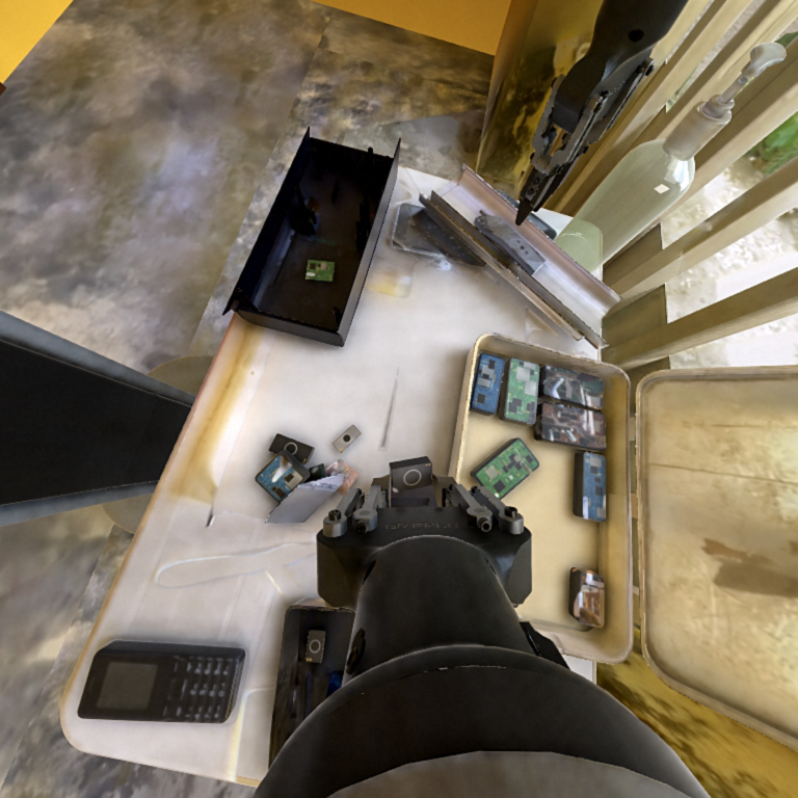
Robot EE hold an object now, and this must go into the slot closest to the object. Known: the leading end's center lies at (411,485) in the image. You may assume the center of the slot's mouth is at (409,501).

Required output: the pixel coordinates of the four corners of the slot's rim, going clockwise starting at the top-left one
(389,497), (428,497), (431,505), (389,505)

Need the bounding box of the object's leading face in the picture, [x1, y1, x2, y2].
[390, 478, 432, 493]

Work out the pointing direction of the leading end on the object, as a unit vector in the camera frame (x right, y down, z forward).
[0.05, 0.95, 0.32]

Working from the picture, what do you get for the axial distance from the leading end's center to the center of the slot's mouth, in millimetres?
16.0

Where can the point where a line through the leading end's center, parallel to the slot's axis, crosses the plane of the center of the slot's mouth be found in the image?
(410,501)

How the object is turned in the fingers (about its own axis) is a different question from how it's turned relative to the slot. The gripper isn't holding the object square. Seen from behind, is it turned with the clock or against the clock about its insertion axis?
It's turned against the clock.

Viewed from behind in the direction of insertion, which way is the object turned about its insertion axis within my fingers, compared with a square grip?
Anticlockwise

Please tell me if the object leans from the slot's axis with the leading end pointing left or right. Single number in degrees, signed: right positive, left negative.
5

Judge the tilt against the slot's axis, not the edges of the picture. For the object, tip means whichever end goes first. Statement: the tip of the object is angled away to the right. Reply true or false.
true

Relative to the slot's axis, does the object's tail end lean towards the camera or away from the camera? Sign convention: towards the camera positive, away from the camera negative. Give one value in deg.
8

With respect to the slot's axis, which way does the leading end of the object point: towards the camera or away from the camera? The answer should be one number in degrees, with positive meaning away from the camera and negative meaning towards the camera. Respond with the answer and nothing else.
8

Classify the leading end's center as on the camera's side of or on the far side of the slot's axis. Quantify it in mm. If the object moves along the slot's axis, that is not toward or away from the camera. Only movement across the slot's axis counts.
0.2 mm to the camera's side

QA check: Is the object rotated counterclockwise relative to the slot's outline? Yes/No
Yes

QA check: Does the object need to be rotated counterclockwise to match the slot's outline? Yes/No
No
